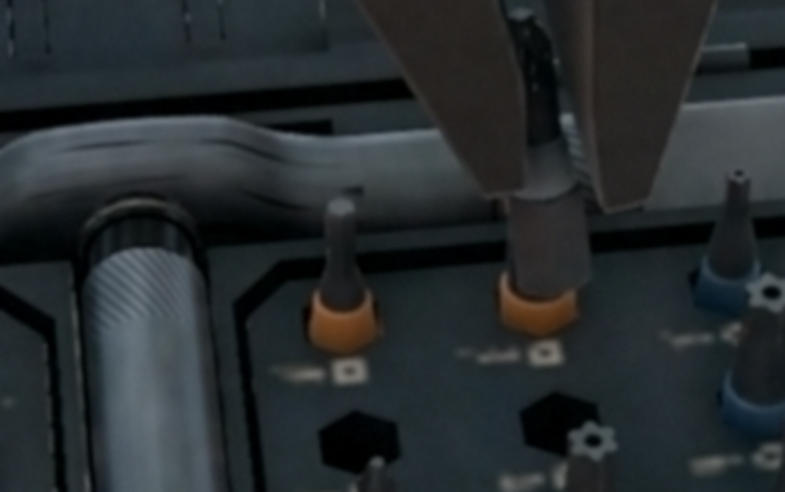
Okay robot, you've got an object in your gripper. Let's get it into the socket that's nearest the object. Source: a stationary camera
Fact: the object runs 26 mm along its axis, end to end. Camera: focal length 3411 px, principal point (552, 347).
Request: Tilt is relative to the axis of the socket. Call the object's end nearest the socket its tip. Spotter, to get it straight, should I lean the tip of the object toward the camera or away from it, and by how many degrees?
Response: Away from the camera, 14°
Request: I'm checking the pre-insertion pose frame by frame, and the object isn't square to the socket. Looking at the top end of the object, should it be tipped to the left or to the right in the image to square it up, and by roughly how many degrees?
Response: To the right, about 8°
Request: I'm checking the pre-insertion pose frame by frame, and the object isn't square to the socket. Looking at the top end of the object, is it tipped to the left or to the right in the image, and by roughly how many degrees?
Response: To the left, about 8°
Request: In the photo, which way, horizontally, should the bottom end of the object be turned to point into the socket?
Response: Left
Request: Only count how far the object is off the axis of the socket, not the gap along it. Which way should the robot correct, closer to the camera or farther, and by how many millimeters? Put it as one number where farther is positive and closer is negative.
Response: -3 mm
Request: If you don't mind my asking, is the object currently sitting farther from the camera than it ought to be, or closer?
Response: farther
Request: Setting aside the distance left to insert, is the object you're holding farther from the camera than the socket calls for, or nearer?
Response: Farther
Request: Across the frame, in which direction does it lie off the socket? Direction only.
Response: left
